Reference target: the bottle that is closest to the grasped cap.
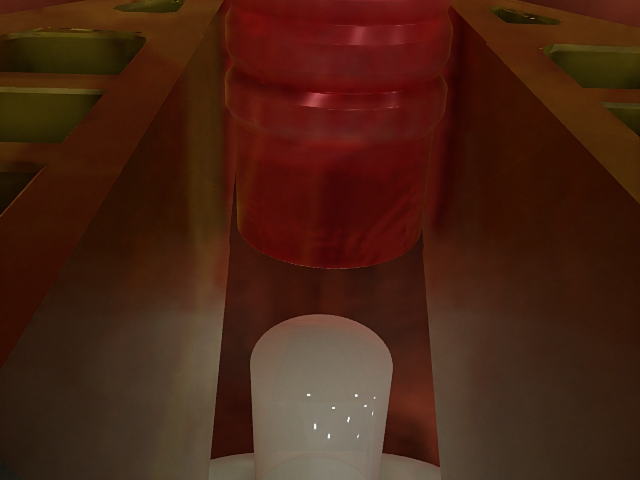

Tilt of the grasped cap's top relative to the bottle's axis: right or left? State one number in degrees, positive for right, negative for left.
0
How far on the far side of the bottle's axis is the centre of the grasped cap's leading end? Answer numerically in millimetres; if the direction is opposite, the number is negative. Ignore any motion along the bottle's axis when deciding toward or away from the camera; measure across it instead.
+2
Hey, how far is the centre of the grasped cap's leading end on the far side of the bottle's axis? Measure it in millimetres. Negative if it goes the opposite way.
+2
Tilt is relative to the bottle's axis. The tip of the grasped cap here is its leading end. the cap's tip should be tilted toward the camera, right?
no
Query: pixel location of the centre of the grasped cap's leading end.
x=328, y=226
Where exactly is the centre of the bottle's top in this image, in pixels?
x=321, y=360
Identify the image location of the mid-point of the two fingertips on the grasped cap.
x=331, y=35
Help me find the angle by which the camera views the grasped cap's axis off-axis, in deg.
63°
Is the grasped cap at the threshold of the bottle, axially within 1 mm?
no
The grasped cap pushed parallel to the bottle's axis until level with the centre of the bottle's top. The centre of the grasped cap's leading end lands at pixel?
x=323, y=351
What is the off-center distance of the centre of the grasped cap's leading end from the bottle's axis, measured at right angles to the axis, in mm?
2 mm
